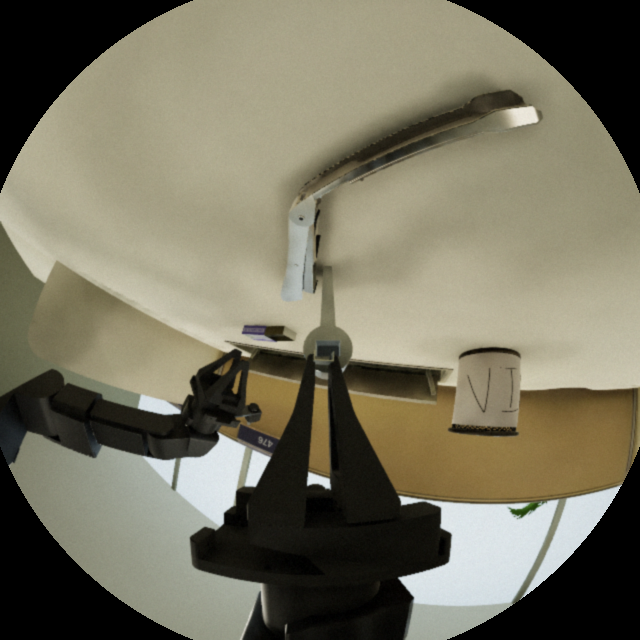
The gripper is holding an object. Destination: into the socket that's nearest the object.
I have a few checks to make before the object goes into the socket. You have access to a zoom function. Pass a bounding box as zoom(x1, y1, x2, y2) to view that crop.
zoom(270, 310, 370, 410)
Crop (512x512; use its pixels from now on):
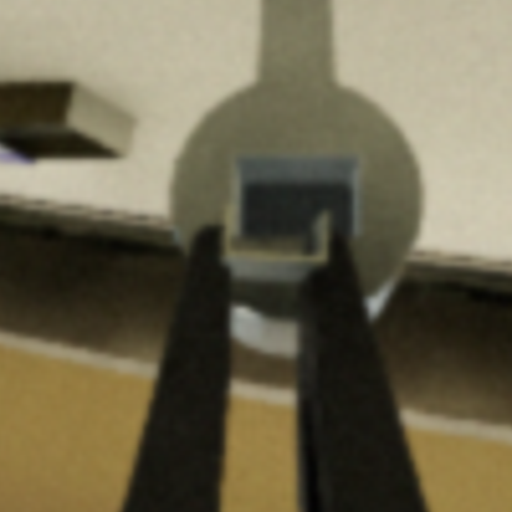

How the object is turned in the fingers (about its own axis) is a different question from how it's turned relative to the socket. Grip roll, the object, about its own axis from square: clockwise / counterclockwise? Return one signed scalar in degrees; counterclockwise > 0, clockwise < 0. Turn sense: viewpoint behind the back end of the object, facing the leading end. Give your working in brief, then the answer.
Across its leading end, its midline runs from x=222, y=256 to x=305, y=261
Square in the fingers, that would run from x=222, y=257 to x=305, y=259
So it's rolled about 2° clockwise
Answer: -2

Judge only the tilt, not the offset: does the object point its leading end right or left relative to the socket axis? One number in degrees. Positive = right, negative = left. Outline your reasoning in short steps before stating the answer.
Leading end at x=263, y=258
20 mm back along its center line: x=273, y=239
If it were straight, that would be at x=260, y=219
The difference has a component of 13.1 px right
At about 10.95 px/mm, that's 13.1 / 10.95 = 1.2 mm
Its back end leans asin(1.2 / 20) = 3° that way, so its leading end points left
Answer: -3

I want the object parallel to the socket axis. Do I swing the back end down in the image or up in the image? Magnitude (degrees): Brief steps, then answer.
Leading end at x=263, y=258
20 mm back along its center line: x=273, y=239
If it were straight, that would be at x=260, y=219
The difference has a component of 20.1 px down in the image
At about 10.68 px/mm, that's 20.1 / 10.68 = 1.9 mm
Its back end leans asin(1.9 / 20) = 5° that way, so its leading end points up in the image
Answer: up, 5°

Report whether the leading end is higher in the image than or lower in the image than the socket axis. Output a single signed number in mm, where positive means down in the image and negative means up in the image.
7.1
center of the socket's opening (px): x=297, y=196
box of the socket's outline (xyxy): [234, 155, 359, 236]
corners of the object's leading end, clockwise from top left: x=223, y=235, x=306, y=240, x=304, y=281, x=220, y=276
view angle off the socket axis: 13°
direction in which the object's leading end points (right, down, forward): [-0.04, 0.25, 0.97]

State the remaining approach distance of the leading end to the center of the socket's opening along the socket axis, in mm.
Unclear when looking along the axis: probably 0 to 3 mm. A side view would settle it.
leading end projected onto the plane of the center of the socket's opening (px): x=263, y=259
